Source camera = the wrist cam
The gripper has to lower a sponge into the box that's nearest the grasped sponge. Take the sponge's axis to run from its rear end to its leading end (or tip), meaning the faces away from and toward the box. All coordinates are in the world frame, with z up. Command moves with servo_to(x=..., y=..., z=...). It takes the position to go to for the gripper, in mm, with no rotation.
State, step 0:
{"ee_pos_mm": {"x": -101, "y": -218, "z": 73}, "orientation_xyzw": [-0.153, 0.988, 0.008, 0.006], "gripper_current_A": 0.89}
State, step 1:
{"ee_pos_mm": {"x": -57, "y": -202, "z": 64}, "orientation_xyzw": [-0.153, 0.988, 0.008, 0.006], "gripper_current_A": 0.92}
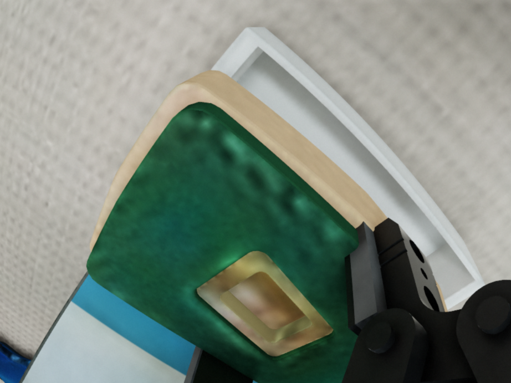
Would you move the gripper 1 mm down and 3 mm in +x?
servo_to(x=-54, y=-202, z=63)
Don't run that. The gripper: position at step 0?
{"x": -101, "y": -218, "z": 73}
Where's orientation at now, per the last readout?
[-0.153, 0.988, 0.008, 0.006]
